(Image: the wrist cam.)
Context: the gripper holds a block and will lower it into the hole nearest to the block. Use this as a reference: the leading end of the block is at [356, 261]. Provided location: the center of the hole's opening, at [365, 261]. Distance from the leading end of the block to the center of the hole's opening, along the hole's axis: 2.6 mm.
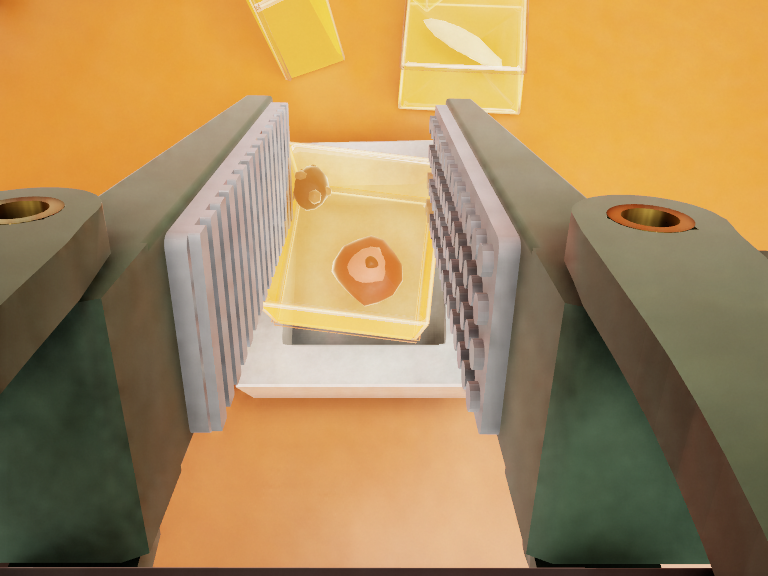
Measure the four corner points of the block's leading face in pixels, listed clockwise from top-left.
[298, 184], [434, 200], [419, 345], [271, 326]
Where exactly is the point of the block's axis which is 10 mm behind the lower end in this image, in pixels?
[355, 241]
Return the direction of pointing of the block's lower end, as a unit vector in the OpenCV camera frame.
[-0.02, 0.33, 0.94]
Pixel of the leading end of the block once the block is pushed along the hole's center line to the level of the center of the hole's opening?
[357, 265]
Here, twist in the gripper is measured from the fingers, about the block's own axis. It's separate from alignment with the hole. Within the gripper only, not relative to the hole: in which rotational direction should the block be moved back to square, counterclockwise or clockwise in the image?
Counterclockwise
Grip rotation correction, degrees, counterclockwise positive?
+7°
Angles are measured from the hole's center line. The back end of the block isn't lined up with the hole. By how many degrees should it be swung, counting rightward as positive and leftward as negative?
-4°
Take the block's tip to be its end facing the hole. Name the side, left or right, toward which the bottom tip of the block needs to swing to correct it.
right
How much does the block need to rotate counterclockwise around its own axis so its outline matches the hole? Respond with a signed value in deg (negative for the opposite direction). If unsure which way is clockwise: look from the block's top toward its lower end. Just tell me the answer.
7
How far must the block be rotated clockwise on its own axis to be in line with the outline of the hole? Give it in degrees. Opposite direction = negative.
-7
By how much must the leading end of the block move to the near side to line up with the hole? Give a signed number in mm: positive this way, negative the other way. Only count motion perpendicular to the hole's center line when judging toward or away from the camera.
0
